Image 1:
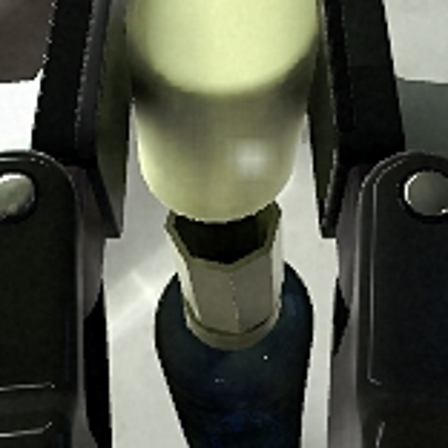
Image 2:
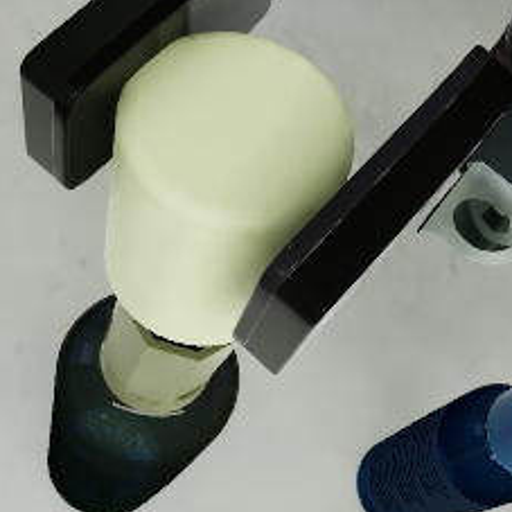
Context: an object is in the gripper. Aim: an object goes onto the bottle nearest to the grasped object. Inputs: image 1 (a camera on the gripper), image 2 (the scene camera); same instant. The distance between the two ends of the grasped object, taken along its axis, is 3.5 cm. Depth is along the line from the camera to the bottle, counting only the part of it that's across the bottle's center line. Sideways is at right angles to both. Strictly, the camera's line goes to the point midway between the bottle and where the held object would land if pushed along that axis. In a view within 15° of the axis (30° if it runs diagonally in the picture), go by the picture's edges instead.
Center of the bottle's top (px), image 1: (223, 218)
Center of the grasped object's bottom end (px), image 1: (218, 153)
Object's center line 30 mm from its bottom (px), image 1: (218, 37)
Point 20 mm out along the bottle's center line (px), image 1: (215, 160)
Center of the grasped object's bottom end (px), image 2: (198, 262)
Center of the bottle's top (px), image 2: (188, 293)
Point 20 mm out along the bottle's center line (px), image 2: (216, 246)
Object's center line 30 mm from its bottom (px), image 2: (241, 144)
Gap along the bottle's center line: 18 mm
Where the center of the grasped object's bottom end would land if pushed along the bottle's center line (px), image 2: (175, 303)
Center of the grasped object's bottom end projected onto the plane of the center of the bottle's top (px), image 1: (225, 205)
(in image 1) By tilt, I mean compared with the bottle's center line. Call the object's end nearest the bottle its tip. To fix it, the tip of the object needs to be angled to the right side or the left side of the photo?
It needs to be angled to the right side.
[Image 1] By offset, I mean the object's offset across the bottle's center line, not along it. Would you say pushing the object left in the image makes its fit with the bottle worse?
No
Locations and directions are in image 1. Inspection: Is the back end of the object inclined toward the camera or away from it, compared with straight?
The back end is inclined 2° toward the camera.
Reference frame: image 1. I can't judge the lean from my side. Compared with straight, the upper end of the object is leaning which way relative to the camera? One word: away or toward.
toward
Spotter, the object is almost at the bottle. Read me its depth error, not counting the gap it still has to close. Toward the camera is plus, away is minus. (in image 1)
-3 mm
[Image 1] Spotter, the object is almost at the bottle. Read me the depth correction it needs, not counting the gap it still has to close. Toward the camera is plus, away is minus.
+3 mm
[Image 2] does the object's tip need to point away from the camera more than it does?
yes
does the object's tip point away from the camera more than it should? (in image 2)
no
